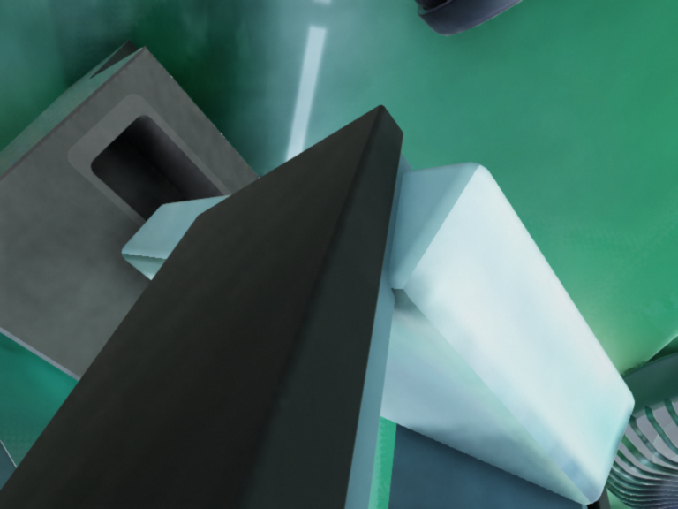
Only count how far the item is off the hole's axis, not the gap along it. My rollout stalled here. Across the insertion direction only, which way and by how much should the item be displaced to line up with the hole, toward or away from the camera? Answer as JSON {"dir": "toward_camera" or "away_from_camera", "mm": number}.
{"dir": "toward_camera", "mm": 8.6}

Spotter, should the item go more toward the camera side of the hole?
Yes

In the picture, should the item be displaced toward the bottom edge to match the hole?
No

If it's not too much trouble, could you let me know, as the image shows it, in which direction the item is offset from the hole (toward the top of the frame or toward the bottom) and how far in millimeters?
Toward the bottom of the frame, 16.3 mm

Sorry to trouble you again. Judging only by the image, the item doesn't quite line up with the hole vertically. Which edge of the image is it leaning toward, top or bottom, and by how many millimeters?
Bottom, 16.3 mm

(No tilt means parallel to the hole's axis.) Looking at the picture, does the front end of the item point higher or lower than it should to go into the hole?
lower

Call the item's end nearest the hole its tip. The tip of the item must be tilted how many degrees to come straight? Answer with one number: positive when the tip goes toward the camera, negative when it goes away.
+3°

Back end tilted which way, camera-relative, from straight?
Toward the camera.
